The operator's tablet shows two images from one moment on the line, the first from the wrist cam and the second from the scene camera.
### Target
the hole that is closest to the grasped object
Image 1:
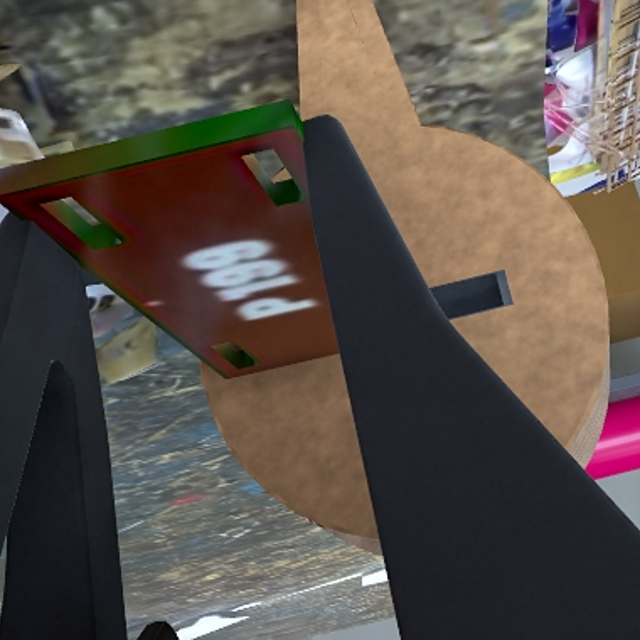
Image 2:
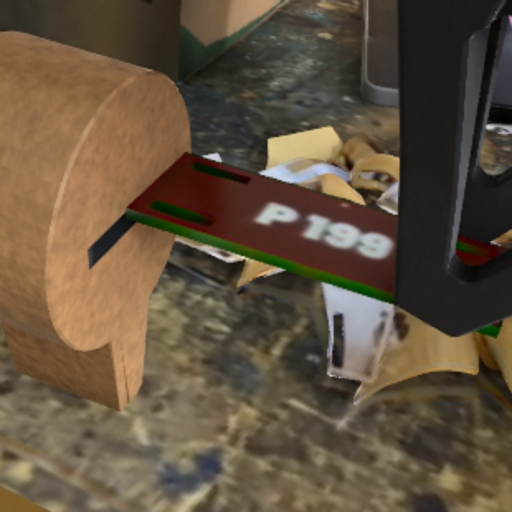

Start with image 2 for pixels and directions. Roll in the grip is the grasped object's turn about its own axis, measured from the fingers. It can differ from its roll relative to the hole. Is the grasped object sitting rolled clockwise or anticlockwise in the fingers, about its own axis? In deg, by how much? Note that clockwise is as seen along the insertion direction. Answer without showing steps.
Clockwise, 2 degrees
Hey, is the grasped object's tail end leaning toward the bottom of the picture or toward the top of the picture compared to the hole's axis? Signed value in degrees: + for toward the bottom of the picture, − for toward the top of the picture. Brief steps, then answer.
Leading end at (157, 183)
50 mm back along its center line: (369, 248)
If it were straight, that would be at (368, 251)
The difference has a component of 2.5 px toward the top of the picture
At about 4.79 px/mm, that's 2.5 / 4.79 = 0.5 mm
Its tail end leans asin(0.5 / 50) = 1° that way, so its leading end points toward the bottom of the picture
Final answer: -1
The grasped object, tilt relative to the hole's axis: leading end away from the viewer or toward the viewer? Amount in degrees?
0 degrees
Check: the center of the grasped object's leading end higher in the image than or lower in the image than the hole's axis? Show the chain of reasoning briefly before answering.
Leading end at (157, 183), hole at (129, 218)
Gap along the axis ≈ 0.1 mm
Pushed straight in, it lands at (157, 183)
Its miss has a component of 42.1 px toward the top of the picture
Scale that way ≈ 4.59 px/mm
Offset = 42.1 / 4.59 = 9.2 mm
Final answer: Higher
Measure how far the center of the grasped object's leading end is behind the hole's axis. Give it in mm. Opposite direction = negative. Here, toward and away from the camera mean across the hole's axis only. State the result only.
+8.6
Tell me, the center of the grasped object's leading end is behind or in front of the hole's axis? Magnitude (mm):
Behind, 8.6 mm
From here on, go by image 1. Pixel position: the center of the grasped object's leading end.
(318, 349)
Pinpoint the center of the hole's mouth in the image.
(397, 314)
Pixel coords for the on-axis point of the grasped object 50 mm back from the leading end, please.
(227, 246)
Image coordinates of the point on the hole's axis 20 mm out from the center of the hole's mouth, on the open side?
(375, 274)
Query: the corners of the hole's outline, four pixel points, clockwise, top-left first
(293, 323), (495, 273), (503, 305), (299, 355)
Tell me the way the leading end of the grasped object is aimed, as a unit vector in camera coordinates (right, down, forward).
[0.17, 0.47, 0.86]
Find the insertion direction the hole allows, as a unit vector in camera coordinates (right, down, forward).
[0.17, 0.48, 0.86]
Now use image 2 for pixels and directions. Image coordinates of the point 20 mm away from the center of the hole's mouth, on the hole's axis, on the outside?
(214, 246)
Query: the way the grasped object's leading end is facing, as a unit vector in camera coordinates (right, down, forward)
[-0.93, -0.32, 0.20]
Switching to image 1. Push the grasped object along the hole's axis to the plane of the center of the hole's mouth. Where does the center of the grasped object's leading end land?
(319, 349)
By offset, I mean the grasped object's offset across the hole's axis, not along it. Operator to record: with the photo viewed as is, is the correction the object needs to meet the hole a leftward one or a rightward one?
Rightward
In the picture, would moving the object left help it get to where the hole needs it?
No
